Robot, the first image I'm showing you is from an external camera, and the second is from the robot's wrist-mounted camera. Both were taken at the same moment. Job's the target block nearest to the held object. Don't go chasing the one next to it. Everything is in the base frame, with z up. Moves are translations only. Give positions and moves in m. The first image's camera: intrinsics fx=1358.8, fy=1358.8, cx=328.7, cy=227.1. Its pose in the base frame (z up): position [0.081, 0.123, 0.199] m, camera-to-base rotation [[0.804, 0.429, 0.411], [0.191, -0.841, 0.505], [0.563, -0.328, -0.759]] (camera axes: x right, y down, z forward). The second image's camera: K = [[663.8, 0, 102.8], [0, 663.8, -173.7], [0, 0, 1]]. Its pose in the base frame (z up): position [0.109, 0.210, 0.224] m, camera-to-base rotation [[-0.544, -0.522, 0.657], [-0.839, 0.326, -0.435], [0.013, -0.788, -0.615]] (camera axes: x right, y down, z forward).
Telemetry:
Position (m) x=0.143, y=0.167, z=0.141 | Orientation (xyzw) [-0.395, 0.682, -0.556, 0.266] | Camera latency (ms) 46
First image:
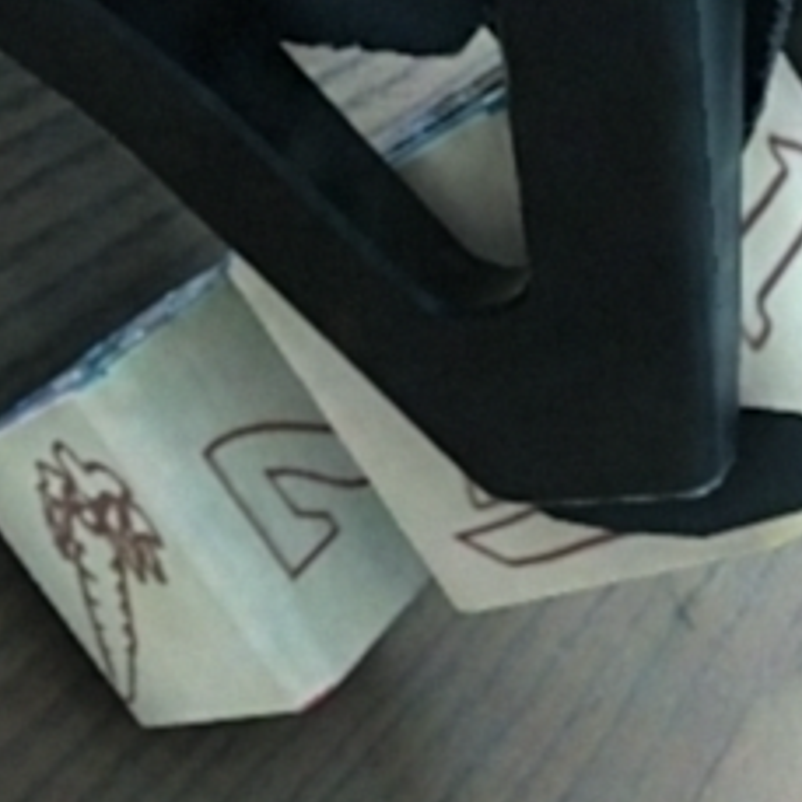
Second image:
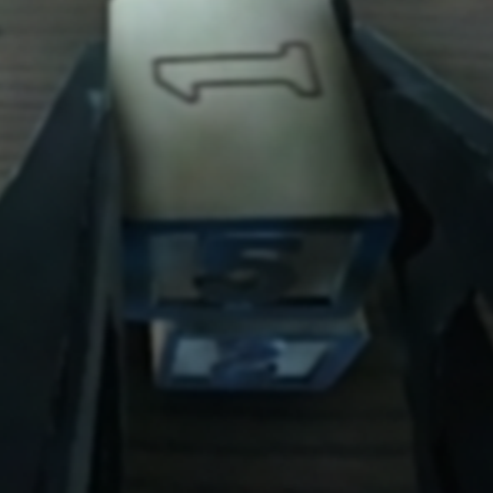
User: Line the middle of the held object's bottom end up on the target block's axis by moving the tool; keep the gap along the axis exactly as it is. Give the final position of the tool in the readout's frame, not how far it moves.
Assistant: x=0.141, y=0.161, z=0.141
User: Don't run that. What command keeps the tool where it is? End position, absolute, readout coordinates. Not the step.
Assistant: x=0.143, y=0.167, z=0.141
